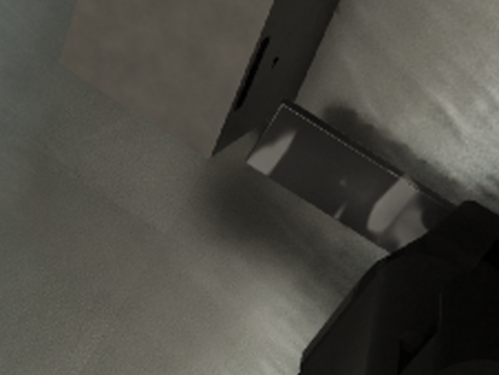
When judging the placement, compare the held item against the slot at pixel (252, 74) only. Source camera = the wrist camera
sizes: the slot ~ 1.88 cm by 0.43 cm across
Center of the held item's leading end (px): [263, 129]
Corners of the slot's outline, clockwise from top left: [262, 39], [271, 35], [241, 106], [232, 112]
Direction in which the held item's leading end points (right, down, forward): [-0.85, -0.53, 0.05]
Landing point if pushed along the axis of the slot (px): [235, 112]
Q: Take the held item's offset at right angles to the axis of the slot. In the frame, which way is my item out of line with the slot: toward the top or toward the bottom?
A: bottom
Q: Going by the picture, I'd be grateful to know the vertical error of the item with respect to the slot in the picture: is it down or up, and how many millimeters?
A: Down, 9 mm
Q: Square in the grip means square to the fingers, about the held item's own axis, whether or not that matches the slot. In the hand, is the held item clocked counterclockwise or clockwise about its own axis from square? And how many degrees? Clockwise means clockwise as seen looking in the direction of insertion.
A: 1° clockwise
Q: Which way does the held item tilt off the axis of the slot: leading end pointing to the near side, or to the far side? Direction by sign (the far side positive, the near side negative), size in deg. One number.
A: -15
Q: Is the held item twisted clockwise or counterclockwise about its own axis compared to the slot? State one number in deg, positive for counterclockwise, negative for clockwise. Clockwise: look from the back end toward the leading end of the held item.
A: 0
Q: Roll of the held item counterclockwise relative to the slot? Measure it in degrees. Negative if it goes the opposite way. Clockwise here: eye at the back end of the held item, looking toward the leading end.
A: 0
